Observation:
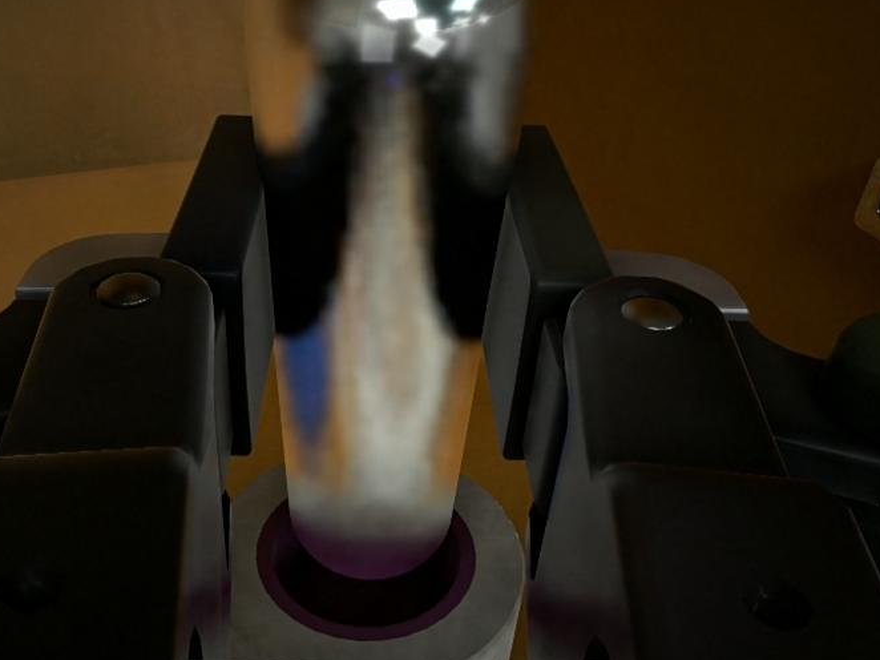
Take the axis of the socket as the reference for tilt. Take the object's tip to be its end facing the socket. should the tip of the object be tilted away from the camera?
no

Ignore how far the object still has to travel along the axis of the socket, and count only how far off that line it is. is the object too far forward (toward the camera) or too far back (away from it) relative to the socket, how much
too far back, 4.6 mm

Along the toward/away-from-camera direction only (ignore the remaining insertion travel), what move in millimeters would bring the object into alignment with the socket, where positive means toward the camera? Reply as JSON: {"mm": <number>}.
{"mm": 4.6}

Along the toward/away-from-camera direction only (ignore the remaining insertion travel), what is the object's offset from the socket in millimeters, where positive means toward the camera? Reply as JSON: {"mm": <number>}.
{"mm": -4.6}
